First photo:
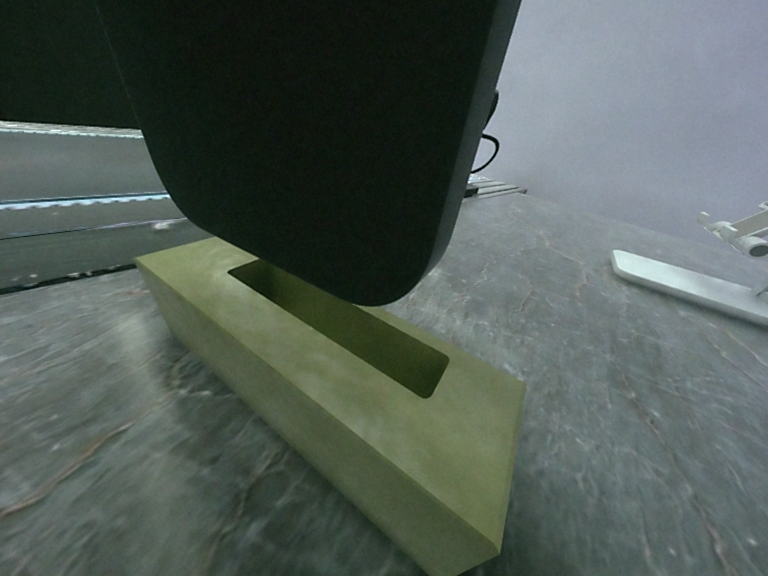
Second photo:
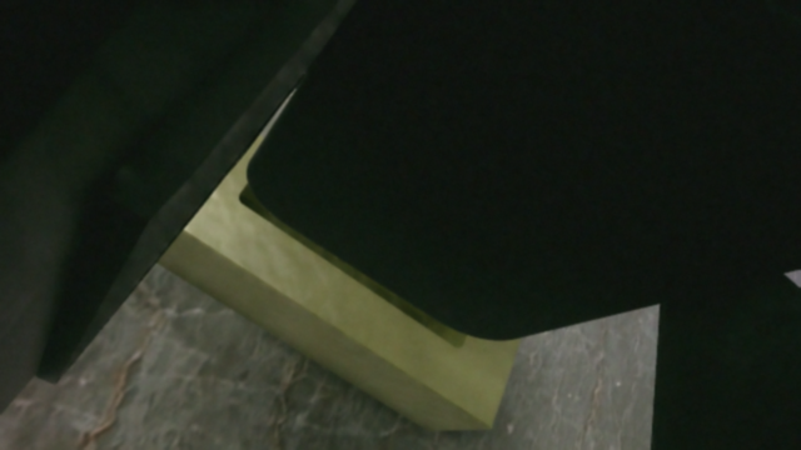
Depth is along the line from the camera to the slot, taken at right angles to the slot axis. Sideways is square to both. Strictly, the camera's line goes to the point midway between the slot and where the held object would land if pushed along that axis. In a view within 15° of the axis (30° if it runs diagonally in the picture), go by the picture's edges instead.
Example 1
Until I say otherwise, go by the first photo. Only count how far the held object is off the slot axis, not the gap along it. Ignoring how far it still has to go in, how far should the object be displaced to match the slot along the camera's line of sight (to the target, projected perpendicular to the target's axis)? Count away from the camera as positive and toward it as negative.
+3 mm
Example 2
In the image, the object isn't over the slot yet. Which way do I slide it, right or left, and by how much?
Right, 10 mm
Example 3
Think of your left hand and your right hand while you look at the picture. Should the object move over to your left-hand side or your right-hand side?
It should move over to the right-hand side.
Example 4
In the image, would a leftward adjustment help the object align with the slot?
No
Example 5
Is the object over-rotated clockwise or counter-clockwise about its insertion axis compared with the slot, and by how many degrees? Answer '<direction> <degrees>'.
counter-clockwise 2
